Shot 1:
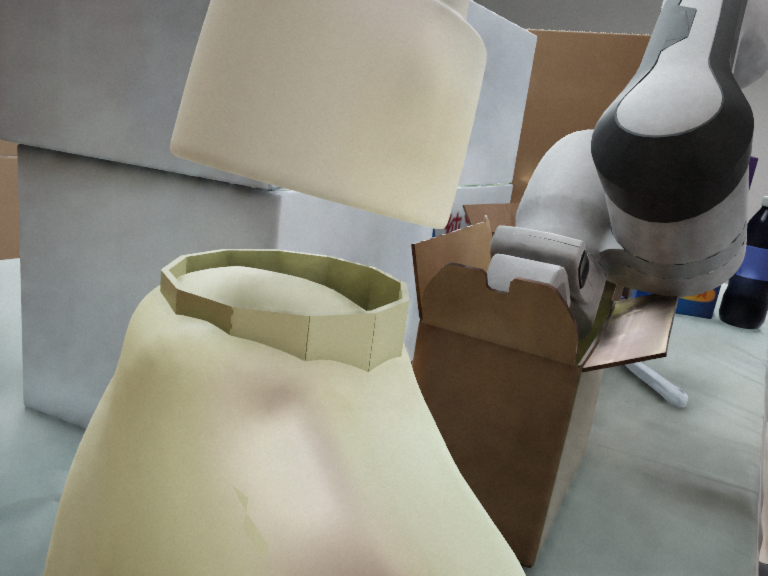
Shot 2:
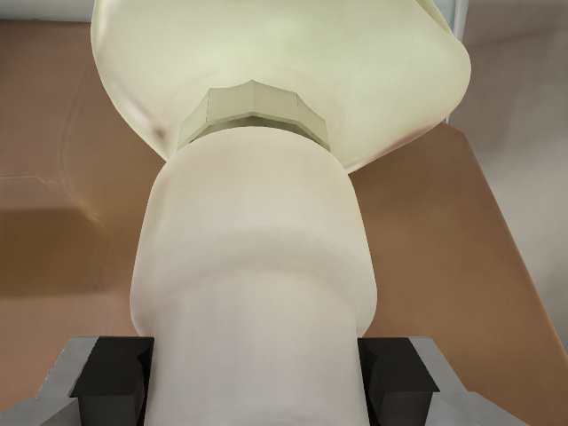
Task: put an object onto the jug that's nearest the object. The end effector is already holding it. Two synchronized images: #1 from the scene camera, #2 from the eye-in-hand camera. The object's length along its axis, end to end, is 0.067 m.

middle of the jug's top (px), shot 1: [290, 276]
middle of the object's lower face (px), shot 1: [310, 193]
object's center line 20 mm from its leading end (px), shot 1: [336, 98]
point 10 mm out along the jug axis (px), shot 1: [294, 230]
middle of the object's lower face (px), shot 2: [254, 213]
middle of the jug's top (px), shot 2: [254, 177]
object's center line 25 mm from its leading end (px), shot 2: [255, 280]
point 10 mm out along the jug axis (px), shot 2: [255, 201]
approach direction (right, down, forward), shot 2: [-0.04, -0.78, 0.62]
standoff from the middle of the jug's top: 18 mm
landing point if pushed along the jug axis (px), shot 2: [254, 169]
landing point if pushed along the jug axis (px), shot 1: [302, 275]
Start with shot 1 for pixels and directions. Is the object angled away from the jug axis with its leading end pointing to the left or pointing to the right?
left
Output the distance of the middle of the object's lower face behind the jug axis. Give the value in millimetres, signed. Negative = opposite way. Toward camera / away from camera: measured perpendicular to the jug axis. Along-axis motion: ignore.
2
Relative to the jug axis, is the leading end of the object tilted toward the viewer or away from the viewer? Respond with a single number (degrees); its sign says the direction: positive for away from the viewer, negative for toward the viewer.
-7
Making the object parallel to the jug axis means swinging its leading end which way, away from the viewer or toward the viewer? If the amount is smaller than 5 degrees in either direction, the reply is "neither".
away
